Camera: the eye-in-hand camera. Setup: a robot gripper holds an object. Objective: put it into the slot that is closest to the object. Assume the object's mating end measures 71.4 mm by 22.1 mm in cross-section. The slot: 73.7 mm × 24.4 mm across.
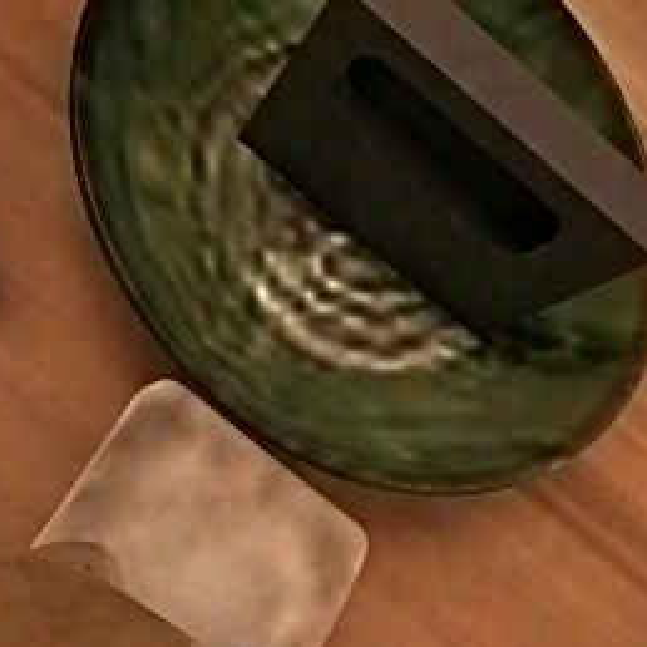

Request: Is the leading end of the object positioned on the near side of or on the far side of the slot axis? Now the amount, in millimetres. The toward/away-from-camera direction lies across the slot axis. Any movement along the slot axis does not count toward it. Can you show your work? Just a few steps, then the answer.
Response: Leading end at (263, 458), slot at (444, 161)
Gap along the axis ≈ 91.2 mm
Pushed straight in, it lands at (409, 216)
Its miss has a component of 64.7 px to the far side
Scale that way ≈ 2.41 px/mm
Offset = 64.7 / 2.41 = 26.8 mm
=> Far side, 26.8 mm
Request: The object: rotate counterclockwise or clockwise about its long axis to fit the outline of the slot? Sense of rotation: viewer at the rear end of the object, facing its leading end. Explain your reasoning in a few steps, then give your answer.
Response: Across its leading end, its midline runs from (161, 378) to (357, 532)
Matched to the slot, that would run from (158, 380) to (363, 532)
So it's rolled about 5° clockwise
=> Counterclockwise
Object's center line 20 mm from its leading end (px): (223, 524)
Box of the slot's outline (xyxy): [331, 54, 559, 254]
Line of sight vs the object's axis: 72 degrees
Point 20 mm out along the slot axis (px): (414, 210)
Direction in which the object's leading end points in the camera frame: [0.50, -0.76, 0.40]
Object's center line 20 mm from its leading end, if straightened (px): (223, 524)
